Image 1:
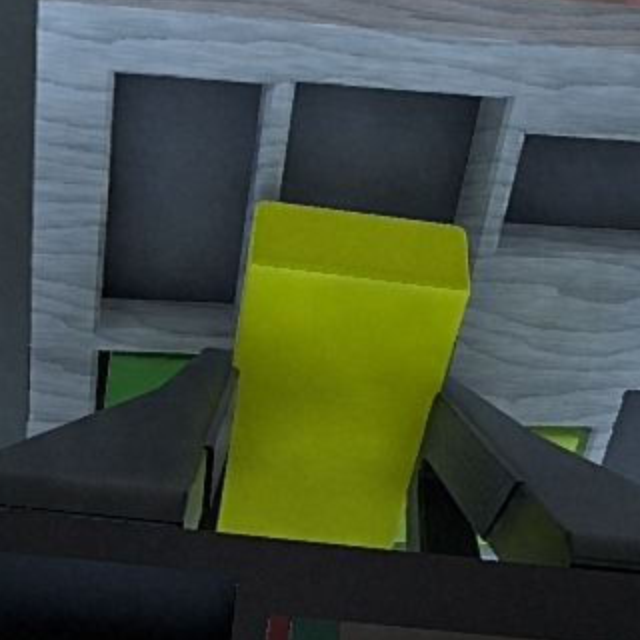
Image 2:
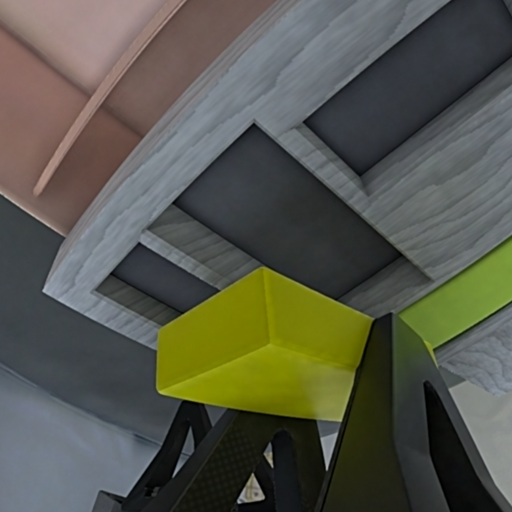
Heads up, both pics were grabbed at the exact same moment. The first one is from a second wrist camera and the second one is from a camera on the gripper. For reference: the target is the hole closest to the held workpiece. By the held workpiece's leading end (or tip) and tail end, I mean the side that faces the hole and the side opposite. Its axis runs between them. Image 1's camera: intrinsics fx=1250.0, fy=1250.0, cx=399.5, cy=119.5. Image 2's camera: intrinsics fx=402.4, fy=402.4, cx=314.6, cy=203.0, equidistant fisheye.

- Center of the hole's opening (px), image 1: (372, 261)
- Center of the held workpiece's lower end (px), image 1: (331, 354)
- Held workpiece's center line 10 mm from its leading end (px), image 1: (329, 408)
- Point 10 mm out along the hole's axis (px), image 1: (380, 302)
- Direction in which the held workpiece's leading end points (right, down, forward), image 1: [0.00, -0.61, 0.79]
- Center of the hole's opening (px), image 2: (306, 262)
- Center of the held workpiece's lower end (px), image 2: (314, 340)
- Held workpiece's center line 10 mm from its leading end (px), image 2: (321, 385)
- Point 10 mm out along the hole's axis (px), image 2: (312, 298)
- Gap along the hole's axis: 13.7 mm
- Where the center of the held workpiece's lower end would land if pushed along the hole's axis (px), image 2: (305, 291)
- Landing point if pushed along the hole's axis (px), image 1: (323, 296)

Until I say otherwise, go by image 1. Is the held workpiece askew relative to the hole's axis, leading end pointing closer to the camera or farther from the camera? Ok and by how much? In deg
6 deg closer

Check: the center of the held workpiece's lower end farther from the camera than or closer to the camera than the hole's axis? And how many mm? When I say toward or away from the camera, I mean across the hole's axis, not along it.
5.1 mm farther

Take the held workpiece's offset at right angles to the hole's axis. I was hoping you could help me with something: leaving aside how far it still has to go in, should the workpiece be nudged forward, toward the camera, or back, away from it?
forward

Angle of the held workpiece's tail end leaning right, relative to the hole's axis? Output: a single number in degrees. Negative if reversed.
-8

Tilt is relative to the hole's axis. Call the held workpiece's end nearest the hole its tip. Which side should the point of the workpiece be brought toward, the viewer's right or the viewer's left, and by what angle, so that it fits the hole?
The viewer's left, 8°

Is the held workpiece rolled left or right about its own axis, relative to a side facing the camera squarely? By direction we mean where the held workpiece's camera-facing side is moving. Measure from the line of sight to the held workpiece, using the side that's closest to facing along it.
Right
